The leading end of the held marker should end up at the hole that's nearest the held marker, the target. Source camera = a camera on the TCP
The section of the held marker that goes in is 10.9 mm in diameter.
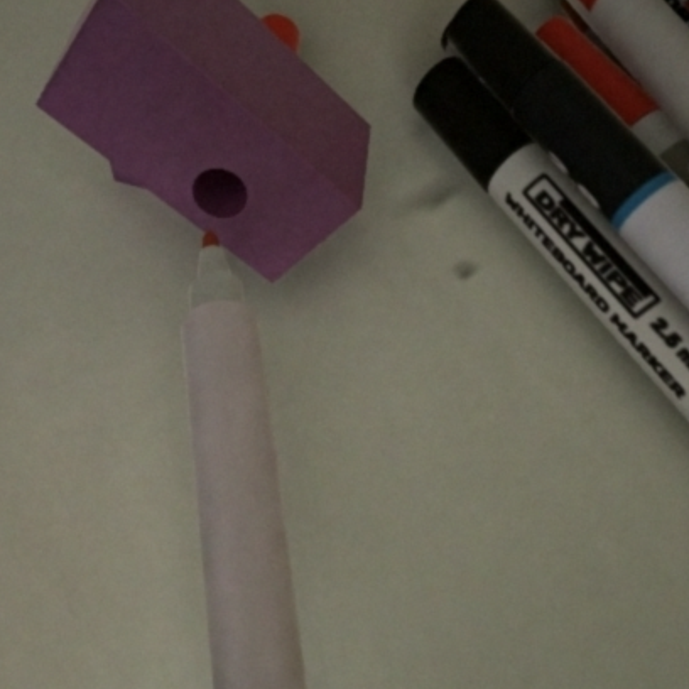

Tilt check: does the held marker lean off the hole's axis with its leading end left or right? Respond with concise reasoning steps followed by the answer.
Leading end at [209, 231]
50 mm back along its center line: [233, 446]
If it were straight, that would be at [158, 424]
The difference has a component of 78.3 px right
At about 5.74 px/mm, that's 78.3 / 5.74 = 13.6 mm
Its back end leans asin(13.6 / 50) = 16° that way, so its leading end points left
Answer: Left
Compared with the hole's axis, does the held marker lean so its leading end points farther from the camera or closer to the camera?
Closer
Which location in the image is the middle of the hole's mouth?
[219, 193]
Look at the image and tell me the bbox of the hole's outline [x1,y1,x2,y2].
[192, 168, 247, 217]
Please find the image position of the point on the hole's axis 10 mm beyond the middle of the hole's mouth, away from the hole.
[211, 224]
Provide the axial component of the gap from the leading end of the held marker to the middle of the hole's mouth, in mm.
13.1
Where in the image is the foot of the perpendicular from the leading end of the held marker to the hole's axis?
[209, 234]
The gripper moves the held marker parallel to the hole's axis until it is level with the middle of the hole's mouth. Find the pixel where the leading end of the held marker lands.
[219, 191]
